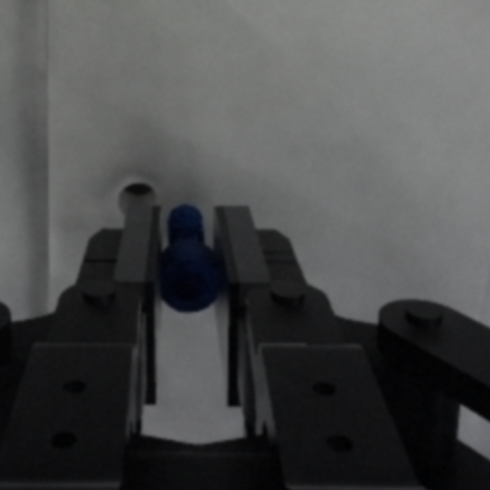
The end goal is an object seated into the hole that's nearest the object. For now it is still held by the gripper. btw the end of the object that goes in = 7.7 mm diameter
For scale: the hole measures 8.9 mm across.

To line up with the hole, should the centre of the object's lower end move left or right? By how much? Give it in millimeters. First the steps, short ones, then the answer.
Leading end at (185, 219), hole at (138, 202)
Gap along the axis ≈ 4.3 mm
Pushed straight in, it lands at (184, 211)
Its miss has a component of 45.5 px right
Scale that way ≈ 4.4 px/mm
Offset = 45.5 / 4.4 = 10.3 mm
Final answer: 10.3 mm left
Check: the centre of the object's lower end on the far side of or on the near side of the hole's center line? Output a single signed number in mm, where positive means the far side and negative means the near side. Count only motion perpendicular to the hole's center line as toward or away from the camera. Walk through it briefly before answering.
Leading end at (185, 219), hole at (138, 202)
Gap along the axis ≈ 4.3 mm
Pushed straight in, it lands at (184, 211)
Its miss has a component of 10.9 px to the far side
Scale that way ≈ 3.98 px/mm
Offset = 10.9 / 3.98 = 2.7 mm
Final answer: 2.7
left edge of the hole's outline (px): (118, 203)
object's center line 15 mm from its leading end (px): (187, 255)
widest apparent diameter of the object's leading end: 35 px
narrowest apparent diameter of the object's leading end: 31 px
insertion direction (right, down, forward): [-0.01, -0.32, 0.95]
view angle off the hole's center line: 26 degrees
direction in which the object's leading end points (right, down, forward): [0.00, -0.35, 0.94]
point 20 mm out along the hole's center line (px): (137, 245)
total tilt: 2 degrees
